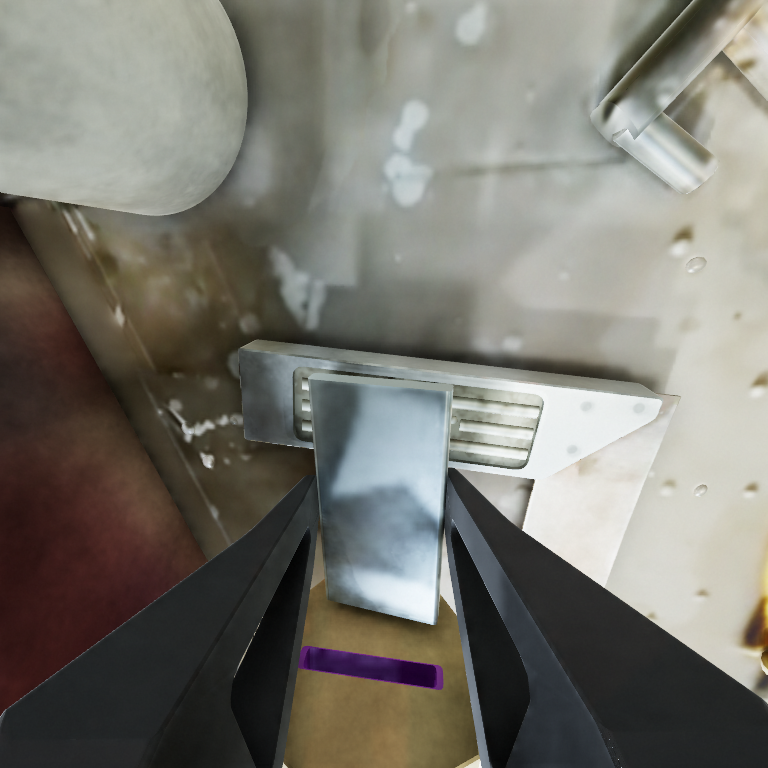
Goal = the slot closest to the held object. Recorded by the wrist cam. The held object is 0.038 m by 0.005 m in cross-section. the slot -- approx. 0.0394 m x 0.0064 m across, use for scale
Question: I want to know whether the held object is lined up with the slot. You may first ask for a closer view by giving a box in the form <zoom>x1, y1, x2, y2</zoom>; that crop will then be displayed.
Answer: <zoom>100, 318, 550, 768</zoom>
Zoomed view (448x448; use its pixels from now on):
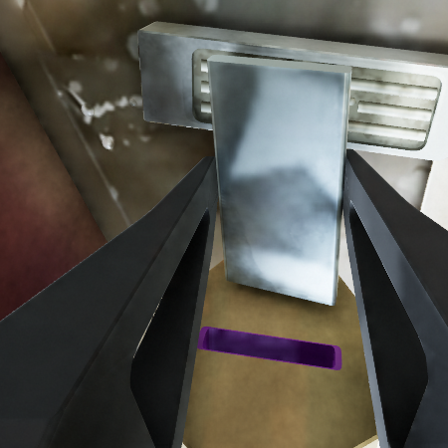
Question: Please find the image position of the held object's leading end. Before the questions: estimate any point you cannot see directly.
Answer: [279, 286]
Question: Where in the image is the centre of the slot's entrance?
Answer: [268, 347]
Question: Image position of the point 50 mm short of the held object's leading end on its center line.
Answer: [278, 160]
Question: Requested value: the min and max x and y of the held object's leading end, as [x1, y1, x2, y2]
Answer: [225, 269, 336, 304]
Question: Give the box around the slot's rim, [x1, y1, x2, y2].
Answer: [201, 327, 335, 368]
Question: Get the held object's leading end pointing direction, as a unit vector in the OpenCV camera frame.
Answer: [0.01, 0.93, 0.36]
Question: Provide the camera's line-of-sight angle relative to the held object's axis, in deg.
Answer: 38.5°
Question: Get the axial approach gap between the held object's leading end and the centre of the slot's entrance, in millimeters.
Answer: 5.0 mm
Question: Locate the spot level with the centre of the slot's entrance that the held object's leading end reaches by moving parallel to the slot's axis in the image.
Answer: [279, 297]
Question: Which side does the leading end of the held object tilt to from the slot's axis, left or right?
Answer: right
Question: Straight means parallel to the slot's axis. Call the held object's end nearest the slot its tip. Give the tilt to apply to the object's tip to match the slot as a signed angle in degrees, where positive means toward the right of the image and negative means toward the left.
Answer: -3.3°
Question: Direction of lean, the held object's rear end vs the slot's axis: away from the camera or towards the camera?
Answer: towards
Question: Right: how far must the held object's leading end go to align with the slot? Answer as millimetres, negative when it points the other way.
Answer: -2.3
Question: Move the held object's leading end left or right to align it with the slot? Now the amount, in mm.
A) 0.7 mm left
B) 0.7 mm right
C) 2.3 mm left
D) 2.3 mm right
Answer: C
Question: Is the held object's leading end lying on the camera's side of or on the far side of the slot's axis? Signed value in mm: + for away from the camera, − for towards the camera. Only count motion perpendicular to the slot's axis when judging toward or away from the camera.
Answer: 16.8
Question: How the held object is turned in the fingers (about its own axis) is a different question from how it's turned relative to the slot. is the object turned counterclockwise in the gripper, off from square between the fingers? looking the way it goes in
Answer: no
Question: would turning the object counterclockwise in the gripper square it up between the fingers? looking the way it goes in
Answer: yes
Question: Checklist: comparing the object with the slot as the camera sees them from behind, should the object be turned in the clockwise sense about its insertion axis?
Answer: No
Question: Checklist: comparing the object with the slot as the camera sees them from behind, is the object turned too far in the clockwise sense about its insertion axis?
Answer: Yes
